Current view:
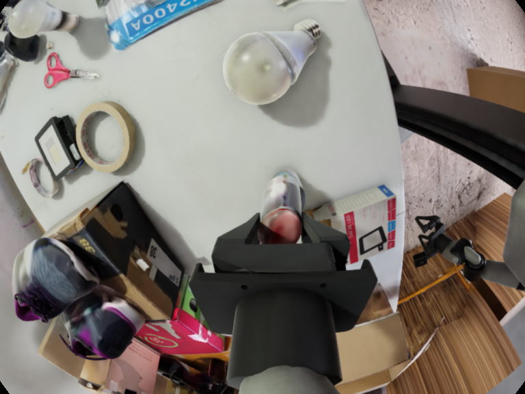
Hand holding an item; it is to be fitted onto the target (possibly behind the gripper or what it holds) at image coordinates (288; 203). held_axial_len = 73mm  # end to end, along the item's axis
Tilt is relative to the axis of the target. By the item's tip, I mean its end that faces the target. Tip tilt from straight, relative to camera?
3° away from the camera.

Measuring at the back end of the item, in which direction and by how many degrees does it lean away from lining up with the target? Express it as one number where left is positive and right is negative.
+5°

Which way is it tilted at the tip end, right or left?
right

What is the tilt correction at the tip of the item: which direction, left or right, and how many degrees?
Left, 5°

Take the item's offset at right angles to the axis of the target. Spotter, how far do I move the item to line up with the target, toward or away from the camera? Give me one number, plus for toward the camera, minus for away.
-14.0 mm

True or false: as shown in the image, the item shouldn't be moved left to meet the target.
True
